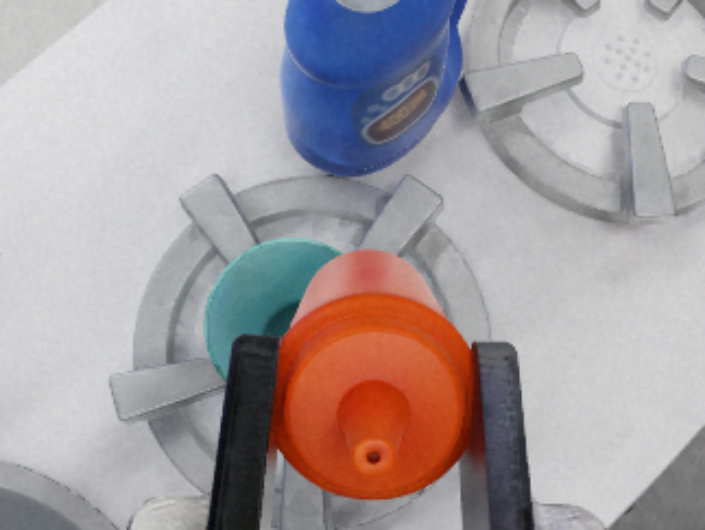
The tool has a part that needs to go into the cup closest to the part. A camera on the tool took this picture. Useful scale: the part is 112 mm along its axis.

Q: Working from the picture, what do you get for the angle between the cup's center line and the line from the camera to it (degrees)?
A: 10°
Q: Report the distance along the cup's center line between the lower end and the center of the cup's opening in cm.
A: Can't tell exactly when looking along the axis: about 0.00 to 1.90 cm. A look from the side would settle it.
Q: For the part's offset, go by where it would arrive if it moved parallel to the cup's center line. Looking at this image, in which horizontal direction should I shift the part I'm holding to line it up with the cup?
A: To the left.
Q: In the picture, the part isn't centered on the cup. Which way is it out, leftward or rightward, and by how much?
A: Rightward, 21.1 mm
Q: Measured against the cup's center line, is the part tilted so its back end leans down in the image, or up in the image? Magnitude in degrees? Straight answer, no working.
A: down, 18°
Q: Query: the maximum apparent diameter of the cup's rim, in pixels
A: 168 px
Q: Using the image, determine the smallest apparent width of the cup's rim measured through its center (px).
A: 164 px
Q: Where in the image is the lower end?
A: [367, 314]
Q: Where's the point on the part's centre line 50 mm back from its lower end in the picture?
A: [370, 354]
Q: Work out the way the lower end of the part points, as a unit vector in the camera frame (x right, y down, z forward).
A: [-0.02, 0.05, 1.00]
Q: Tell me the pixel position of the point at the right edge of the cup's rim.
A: [376, 323]
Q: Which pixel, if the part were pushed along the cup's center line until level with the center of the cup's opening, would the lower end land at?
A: [368, 318]
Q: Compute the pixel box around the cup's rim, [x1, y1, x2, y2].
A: [208, 241, 375, 406]
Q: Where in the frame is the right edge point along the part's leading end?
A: [434, 314]
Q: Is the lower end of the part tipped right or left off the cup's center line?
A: left
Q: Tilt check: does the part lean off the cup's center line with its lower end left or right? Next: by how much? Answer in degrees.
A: left, 2°
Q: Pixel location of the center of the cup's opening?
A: [290, 323]
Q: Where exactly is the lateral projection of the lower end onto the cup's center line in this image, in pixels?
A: [287, 319]
